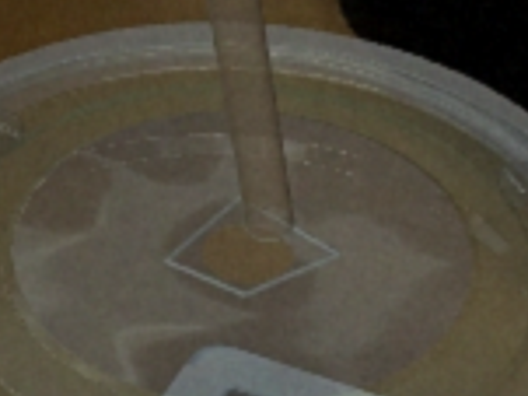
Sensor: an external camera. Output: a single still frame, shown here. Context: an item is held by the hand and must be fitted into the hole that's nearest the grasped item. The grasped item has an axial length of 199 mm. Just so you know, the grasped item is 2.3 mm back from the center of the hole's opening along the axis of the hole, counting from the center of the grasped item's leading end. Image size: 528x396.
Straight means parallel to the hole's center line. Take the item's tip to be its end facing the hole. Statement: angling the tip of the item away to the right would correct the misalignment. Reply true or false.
false
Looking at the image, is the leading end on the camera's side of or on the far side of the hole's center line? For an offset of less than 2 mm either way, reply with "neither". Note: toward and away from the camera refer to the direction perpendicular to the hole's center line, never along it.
neither
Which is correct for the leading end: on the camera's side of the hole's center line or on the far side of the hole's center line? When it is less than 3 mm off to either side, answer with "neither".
neither
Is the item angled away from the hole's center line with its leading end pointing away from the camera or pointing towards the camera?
away
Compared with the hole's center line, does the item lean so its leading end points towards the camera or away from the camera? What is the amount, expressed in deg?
away, 2°
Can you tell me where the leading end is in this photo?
(271, 225)
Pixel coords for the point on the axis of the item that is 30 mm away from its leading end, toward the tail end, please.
(237, 25)
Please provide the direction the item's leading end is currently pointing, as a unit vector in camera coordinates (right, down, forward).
[0.01, 0.70, 0.71]
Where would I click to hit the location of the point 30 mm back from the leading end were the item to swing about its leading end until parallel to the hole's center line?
(278, 20)
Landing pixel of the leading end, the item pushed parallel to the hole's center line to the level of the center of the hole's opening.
(270, 239)
